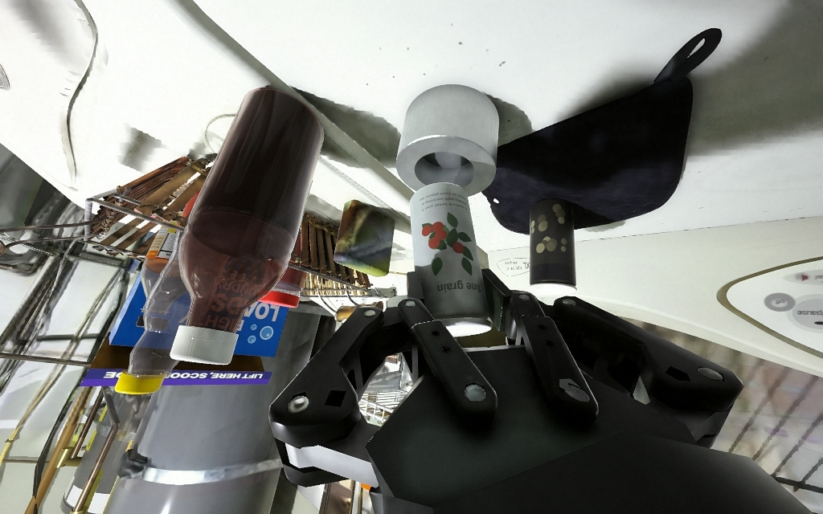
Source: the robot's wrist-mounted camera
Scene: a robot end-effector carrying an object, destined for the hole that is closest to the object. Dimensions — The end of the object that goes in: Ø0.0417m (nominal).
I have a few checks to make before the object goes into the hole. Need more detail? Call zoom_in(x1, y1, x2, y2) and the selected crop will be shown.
zoom_in(300, 30, 610, 340)
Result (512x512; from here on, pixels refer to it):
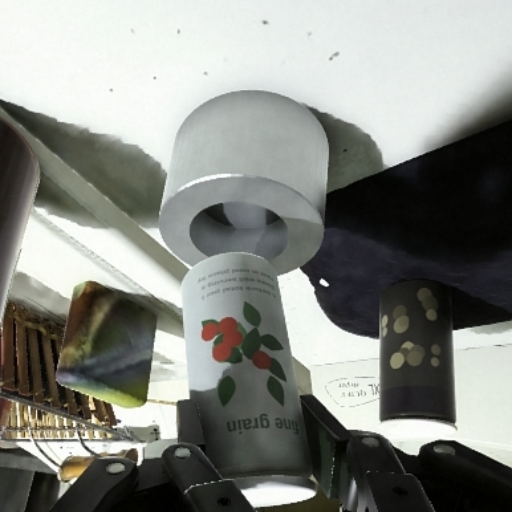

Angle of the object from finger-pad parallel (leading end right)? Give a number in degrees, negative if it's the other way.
+1

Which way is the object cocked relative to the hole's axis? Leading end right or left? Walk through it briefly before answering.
Leading end at [228, 281]
50 mm back along its center line: [240, 388]
If it were straight, that would be at [213, 391]
The difference has a component of 25.8 px right
At about 2.57 px/mm, that's 25.8 / 2.57 = 10.0 mm
Its rear end leans asin(10.0 / 50) = 12° that way, so its leading end points left
Answer: left

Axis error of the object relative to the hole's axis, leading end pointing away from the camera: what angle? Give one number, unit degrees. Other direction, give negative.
+5

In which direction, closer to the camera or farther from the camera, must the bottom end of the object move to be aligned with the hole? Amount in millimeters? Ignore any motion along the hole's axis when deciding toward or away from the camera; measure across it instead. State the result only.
farther, 2.3 mm

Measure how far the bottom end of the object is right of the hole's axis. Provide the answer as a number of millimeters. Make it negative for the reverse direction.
-1.7
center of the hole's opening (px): [238, 236]
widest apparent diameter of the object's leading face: 94 px
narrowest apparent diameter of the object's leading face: 56 px
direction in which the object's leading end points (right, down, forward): [-0.05, -0.91, 0.41]
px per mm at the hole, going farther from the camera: 1.4
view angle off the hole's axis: 53°
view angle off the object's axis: 54°
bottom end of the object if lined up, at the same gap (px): [232, 284]
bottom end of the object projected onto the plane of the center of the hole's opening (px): [235, 233]
